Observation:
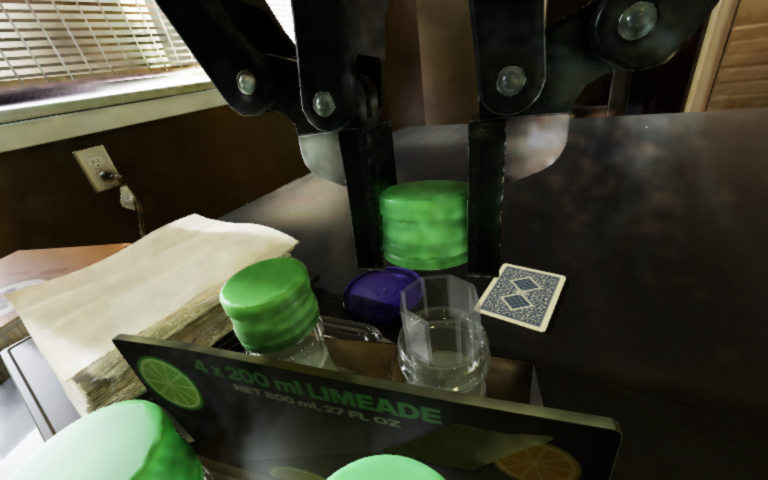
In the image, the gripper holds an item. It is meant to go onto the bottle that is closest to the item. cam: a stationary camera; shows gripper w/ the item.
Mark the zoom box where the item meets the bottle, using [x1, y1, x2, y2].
[310, 130, 540, 360]
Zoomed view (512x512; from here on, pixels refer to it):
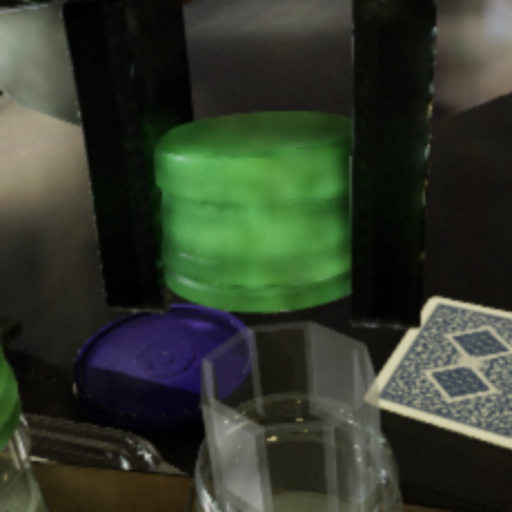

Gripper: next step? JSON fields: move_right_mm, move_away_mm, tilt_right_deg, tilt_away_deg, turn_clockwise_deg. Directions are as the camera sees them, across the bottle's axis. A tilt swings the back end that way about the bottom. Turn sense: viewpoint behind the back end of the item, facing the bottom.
{"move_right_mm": 1.1, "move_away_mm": -13.1, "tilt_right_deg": -3, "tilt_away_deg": -9, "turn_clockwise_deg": 0}
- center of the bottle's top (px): (284, 372)
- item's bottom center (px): (265, 269)
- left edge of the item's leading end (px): (164, 274)
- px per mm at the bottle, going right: 9.1
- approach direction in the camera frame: [0.15, 0.87, 0.47]
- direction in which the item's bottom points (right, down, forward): [0.09, 0.94, 0.34]
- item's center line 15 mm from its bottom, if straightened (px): (254, 157)
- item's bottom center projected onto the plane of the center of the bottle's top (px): (268, 307)
